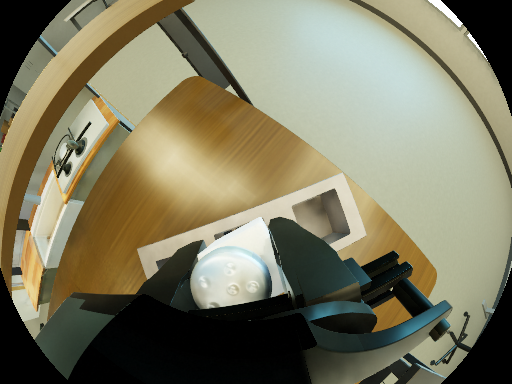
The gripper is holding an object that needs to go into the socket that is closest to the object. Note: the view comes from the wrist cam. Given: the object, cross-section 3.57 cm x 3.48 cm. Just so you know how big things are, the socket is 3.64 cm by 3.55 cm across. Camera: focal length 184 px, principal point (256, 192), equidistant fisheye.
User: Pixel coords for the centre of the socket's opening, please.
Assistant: (246, 251)
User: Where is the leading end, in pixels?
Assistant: (249, 252)
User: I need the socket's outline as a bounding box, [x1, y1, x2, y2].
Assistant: [212, 216, 281, 283]
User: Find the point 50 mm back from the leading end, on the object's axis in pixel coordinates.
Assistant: (245, 273)
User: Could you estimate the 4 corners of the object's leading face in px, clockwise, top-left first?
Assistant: (213, 241), (260, 216), (286, 261), (239, 285)
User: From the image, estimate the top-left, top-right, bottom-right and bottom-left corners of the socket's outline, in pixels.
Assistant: (212, 235), (262, 216), (281, 265), (231, 283)
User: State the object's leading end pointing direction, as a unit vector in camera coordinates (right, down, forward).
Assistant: [0.00, 0.16, 0.99]
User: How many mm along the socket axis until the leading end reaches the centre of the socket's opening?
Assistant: Hard to tell from nearly end-on: roughly 0 to 12 mm. A look from the side would settle it.
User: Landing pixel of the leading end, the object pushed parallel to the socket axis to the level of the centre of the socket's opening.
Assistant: (249, 252)
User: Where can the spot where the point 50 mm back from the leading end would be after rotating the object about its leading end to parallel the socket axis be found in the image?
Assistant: (243, 271)
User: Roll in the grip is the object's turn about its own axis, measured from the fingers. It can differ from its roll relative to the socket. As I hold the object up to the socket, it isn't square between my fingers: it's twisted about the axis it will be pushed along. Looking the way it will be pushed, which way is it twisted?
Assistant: Counterclockwise
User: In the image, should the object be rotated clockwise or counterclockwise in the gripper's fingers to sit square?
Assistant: clockwise
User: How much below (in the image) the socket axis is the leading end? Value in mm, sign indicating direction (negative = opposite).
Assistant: +1
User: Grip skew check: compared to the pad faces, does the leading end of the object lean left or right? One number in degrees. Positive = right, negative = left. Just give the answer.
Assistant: -3.1
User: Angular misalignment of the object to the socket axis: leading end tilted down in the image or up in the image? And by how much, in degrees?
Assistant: up, 0.9°
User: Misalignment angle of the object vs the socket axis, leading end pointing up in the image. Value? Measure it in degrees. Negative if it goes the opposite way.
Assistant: +0.9
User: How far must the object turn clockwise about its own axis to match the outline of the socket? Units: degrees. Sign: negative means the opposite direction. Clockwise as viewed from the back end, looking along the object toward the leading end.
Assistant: +8.3
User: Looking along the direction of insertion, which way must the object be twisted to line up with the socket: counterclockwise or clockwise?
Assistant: clockwise
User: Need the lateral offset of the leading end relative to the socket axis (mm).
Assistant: 2 mm
